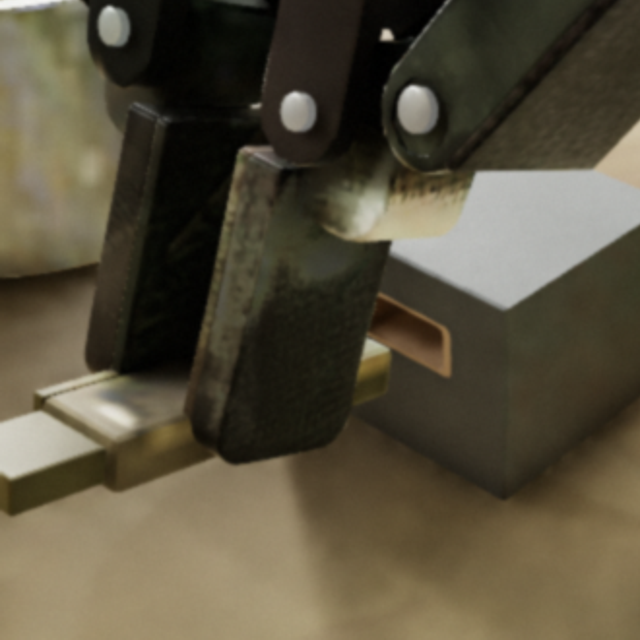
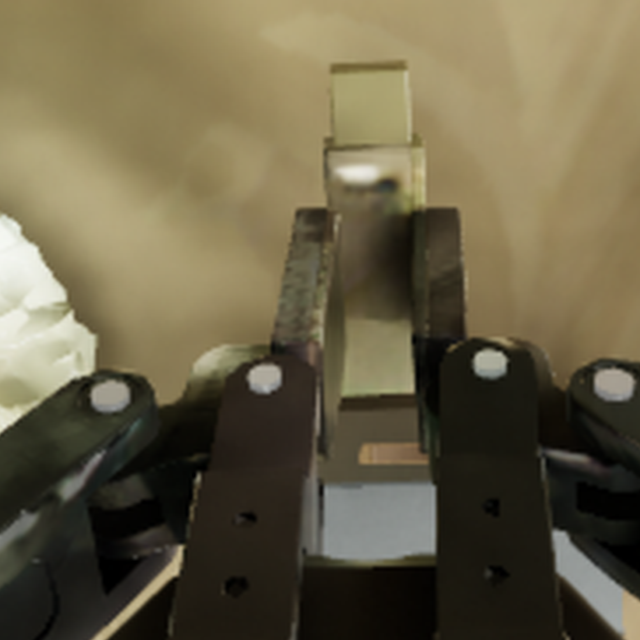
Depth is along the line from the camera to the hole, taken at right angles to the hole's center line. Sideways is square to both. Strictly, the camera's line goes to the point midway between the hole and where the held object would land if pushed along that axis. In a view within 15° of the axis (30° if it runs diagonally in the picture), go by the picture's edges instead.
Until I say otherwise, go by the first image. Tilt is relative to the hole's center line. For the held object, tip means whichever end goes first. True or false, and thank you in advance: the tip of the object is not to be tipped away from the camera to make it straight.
True

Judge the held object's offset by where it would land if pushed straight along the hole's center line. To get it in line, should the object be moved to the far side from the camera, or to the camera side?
To the far side from the camera, 7.2 mm.

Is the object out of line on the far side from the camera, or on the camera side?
On the camera side, 7.2 mm.

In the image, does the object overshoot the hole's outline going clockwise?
No.

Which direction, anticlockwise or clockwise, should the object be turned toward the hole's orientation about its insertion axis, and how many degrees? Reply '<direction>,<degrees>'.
clockwise,3

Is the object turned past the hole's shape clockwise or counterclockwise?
counterclockwise

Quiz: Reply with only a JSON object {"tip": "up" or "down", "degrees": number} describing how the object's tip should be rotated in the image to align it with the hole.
{"tip": "up", "degrees": 10}

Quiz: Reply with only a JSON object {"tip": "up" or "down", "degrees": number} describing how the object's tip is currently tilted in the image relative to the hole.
{"tip": "down", "degrees": 10}

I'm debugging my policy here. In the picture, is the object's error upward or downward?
Upward

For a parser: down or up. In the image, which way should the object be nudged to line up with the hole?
down
